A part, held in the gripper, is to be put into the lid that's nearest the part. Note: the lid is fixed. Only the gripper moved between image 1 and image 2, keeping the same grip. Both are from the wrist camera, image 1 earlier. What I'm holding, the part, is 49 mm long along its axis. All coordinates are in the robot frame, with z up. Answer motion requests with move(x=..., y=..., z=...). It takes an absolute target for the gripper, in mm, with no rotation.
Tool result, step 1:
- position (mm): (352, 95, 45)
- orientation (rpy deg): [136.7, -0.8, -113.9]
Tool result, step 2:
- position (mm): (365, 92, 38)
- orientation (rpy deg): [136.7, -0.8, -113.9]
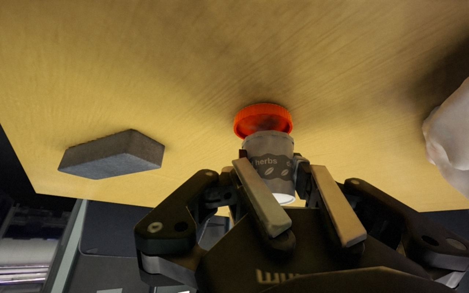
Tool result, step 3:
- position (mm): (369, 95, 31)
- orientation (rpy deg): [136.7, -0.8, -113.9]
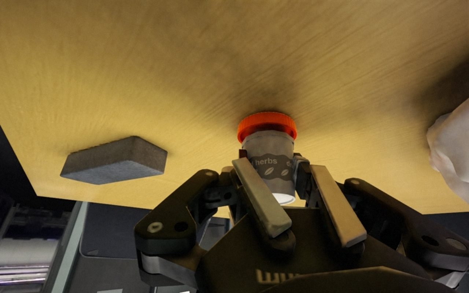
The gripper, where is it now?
(369, 95, 31)
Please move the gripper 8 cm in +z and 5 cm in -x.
move(x=319, y=95, z=111)
